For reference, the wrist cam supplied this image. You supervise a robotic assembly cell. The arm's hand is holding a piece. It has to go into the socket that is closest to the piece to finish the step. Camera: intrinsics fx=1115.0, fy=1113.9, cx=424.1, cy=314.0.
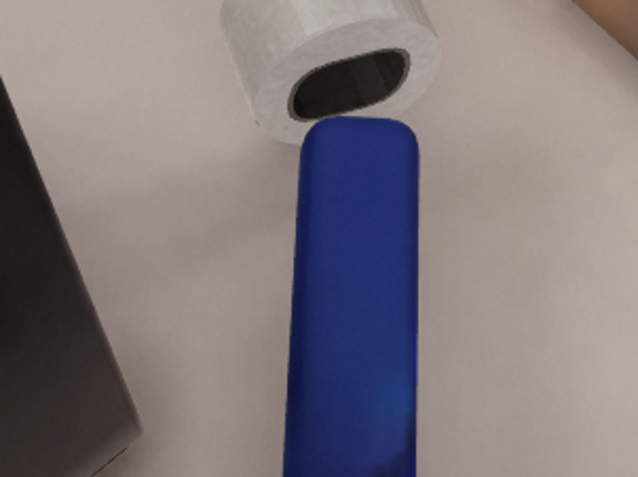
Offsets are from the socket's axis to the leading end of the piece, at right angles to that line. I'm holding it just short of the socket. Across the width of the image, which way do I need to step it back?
To the right.

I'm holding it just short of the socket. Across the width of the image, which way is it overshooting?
To the left.

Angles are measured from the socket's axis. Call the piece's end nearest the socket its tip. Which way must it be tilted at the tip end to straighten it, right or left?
left

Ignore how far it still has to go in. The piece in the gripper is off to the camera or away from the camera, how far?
To the camera, 3 mm.

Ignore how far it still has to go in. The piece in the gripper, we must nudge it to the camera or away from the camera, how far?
Away from the camera, 3 mm.

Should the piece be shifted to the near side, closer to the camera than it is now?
No
